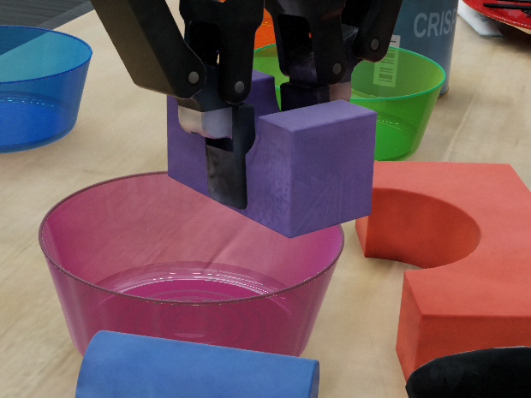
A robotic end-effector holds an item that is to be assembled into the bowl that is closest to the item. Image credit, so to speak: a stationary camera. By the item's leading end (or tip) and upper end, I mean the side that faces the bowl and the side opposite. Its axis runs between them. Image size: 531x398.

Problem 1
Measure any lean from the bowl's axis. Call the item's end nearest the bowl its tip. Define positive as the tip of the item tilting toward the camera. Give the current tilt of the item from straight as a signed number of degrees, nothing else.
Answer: 2
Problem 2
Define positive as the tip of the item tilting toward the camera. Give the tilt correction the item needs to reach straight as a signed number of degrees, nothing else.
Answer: -2
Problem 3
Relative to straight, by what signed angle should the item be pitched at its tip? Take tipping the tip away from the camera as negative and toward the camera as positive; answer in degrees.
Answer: -2°
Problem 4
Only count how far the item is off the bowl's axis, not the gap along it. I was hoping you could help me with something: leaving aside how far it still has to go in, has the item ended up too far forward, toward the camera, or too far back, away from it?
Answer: forward
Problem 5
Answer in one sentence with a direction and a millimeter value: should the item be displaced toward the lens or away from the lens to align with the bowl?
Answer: It should be displaced 19.4 mm away from the lens.
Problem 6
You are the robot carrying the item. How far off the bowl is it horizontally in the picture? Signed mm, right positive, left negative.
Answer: +26.9 mm
